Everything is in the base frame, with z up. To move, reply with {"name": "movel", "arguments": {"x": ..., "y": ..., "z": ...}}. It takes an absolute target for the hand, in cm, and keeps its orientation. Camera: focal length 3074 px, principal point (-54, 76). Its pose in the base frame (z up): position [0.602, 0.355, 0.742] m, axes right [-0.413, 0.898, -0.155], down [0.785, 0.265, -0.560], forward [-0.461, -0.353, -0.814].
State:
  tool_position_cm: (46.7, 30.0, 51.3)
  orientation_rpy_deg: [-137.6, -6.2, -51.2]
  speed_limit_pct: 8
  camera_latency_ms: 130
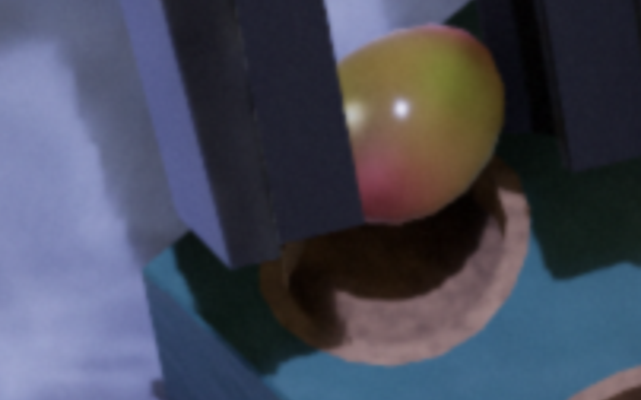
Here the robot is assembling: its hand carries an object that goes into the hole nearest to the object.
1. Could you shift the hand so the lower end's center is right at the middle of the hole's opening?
{"name": "movel", "arguments": {"x": 47.2, "y": 30.1, "z": 50.2}}
